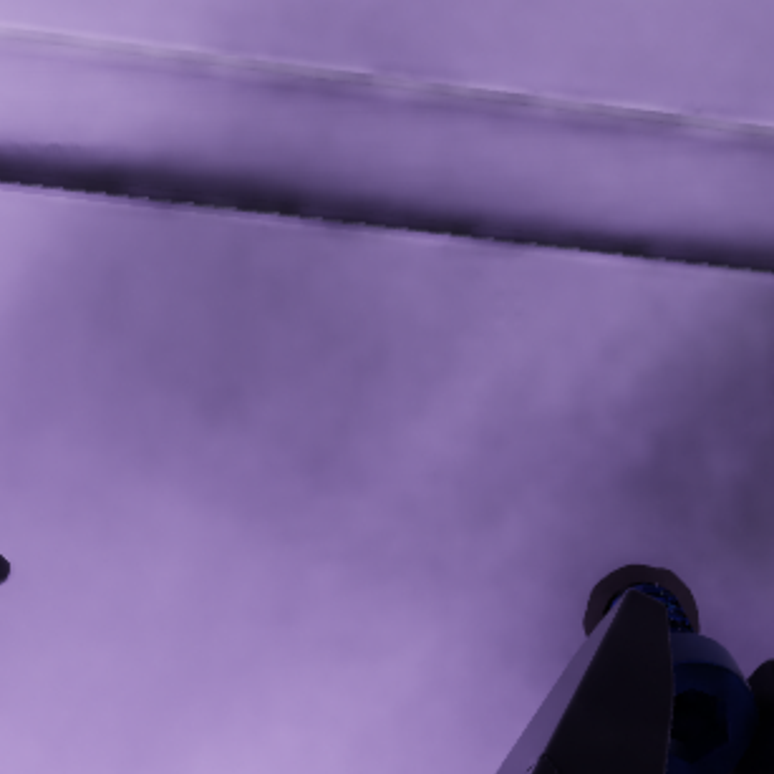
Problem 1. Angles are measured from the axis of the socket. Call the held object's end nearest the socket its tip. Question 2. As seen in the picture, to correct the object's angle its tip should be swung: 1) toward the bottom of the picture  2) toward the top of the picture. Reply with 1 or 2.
1

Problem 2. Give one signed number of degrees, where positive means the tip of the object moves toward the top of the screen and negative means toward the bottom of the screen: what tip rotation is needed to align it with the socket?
-11

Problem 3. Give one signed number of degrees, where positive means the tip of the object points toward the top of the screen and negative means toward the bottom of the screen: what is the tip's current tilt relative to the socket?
11

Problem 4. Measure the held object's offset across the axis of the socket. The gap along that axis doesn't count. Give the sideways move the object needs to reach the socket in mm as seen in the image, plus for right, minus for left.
+1.3 mm

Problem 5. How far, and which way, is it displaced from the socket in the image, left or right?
1.3 mm left

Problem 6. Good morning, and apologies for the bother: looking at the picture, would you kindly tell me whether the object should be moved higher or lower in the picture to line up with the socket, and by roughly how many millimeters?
Lower, by 2.0 mm

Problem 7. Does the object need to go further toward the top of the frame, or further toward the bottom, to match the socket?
Further toward the bottom

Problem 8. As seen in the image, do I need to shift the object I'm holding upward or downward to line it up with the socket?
downward
